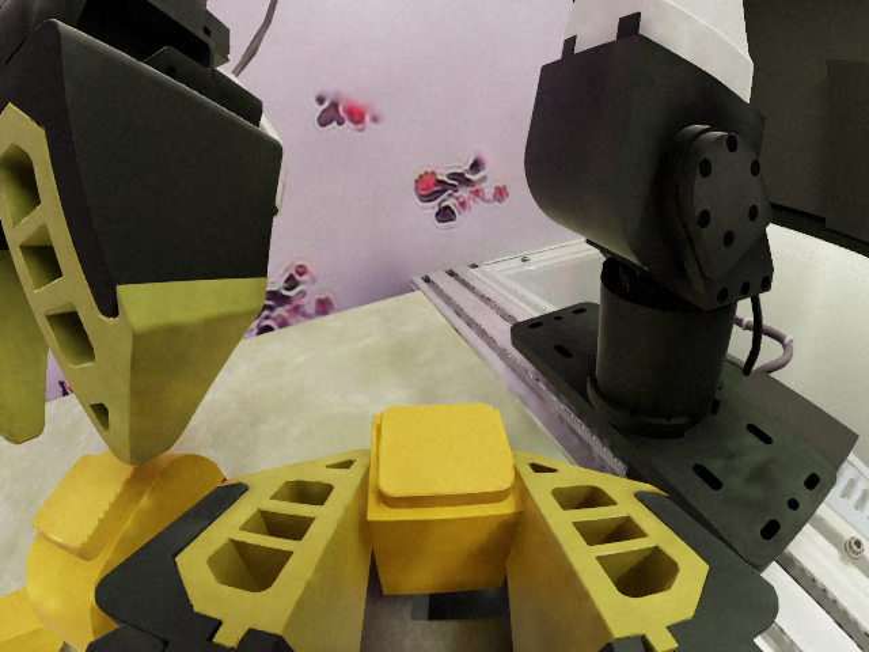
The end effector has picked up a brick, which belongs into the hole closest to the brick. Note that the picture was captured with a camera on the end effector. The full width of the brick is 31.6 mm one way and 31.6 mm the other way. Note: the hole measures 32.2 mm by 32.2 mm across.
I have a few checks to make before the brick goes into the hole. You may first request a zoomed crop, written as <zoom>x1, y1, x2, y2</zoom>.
<zoom>300, 322, 630, 652</zoom>
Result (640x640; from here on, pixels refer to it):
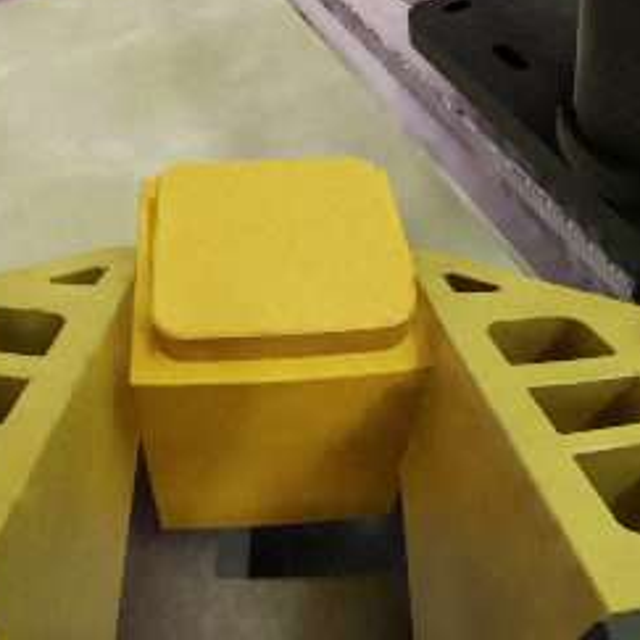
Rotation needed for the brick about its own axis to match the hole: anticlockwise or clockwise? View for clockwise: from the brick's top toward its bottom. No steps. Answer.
clockwise
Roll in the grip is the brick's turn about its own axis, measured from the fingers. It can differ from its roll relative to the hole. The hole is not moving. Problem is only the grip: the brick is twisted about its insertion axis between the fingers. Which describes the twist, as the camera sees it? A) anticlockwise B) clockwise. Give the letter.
A
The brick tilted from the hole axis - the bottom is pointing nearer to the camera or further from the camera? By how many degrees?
further, 3°
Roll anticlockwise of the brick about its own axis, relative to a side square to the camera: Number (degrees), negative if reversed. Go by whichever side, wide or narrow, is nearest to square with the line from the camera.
6
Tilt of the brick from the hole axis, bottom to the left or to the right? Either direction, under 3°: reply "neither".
left
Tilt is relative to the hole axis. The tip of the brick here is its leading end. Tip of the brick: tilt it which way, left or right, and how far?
9° to the right
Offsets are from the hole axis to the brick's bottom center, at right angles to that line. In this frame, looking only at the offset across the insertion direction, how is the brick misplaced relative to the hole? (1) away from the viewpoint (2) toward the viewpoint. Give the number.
1
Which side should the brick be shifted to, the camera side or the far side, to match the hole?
The camera side, 8.7 mm.
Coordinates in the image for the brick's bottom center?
[268, 431]
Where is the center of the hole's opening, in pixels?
[332, 477]
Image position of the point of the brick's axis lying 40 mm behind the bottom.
[275, 255]
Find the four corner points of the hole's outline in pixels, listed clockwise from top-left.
[229, 396], [431, 379], [455, 564], [214, 578]
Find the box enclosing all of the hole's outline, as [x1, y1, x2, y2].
[214, 379, 455, 578]
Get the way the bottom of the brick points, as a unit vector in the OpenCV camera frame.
[-0.01, 0.88, 0.48]
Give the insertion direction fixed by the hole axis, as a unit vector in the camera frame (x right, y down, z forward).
[0.15, 0.88, 0.45]
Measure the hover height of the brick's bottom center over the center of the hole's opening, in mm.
3.1 mm
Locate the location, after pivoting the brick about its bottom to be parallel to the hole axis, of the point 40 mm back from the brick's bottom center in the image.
[216, 251]
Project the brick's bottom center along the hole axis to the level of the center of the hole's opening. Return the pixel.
[271, 441]
